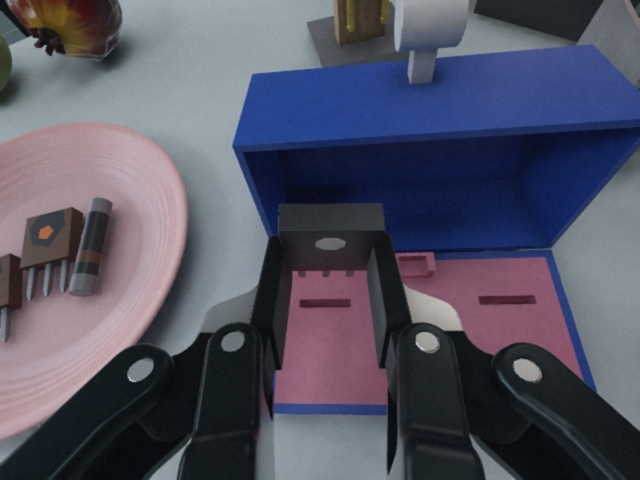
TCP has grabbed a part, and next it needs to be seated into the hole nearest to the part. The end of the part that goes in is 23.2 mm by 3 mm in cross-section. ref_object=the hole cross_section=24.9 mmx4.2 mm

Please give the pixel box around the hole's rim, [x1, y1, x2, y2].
[299, 298, 350, 307]

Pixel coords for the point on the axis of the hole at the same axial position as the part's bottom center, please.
(320, 291)

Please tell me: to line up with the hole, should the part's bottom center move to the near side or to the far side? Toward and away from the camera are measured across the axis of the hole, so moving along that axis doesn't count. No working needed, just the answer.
near side

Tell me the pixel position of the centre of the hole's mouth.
(324, 303)

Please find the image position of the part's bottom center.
(325, 276)

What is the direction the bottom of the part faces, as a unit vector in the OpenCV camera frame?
[-0.02, 0.41, 0.91]

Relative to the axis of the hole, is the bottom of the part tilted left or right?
left

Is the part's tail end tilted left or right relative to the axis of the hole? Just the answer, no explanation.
right

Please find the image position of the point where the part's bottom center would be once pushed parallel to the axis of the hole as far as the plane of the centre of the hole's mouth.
(329, 289)

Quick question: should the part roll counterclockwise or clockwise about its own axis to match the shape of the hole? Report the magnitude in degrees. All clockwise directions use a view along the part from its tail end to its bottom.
clockwise, 1 degree

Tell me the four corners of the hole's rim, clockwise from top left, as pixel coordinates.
(299, 299), (350, 298), (350, 307), (299, 307)

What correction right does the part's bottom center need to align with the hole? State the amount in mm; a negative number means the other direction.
-4

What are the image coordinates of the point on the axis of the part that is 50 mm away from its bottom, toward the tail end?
(330, 223)

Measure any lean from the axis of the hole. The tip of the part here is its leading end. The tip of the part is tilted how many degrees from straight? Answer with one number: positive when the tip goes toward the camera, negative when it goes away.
-3°

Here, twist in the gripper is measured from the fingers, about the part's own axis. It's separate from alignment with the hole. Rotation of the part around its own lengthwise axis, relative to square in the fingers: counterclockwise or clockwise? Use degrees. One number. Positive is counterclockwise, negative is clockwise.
1

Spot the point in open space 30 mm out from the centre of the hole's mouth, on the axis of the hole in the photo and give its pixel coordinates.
(318, 284)
